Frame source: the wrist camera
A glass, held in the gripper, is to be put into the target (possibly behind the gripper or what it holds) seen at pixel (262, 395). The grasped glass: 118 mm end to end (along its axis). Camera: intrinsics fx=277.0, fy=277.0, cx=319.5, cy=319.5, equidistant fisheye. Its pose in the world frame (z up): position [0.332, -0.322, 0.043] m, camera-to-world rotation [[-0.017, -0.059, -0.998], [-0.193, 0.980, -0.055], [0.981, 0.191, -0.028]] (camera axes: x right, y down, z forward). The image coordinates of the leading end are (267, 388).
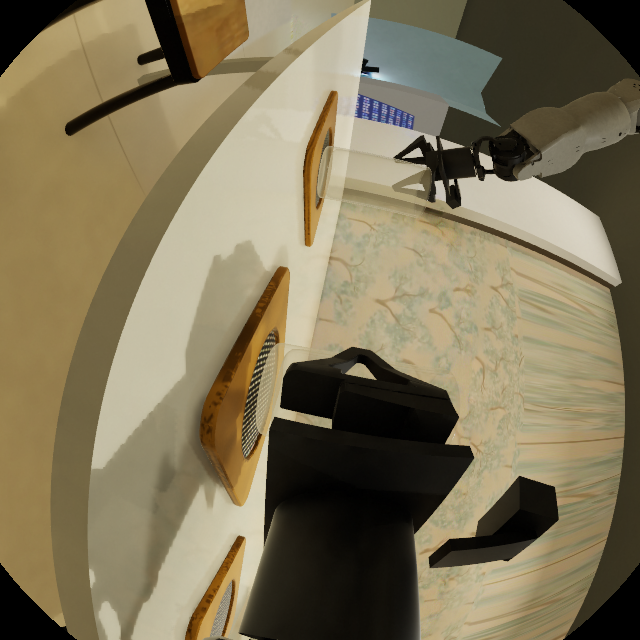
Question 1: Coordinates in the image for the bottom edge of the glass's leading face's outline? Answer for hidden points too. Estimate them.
(259, 431)
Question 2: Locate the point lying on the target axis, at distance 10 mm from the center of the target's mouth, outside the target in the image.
(276, 398)
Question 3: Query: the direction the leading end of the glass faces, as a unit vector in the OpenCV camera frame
[-0.98, -0.17, 0.04]
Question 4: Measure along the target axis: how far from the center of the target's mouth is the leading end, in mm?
5.4 mm
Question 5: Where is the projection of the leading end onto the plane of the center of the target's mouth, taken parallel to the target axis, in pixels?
(259, 386)
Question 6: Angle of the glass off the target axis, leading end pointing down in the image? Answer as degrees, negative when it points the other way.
1
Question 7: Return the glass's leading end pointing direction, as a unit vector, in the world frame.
[-0.01, 0.02, -1.00]
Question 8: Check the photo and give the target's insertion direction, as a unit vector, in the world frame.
[0.00, 0.00, -1.00]
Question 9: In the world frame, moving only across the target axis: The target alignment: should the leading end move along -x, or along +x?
-x
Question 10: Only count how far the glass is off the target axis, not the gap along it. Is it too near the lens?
Yes
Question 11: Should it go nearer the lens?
No
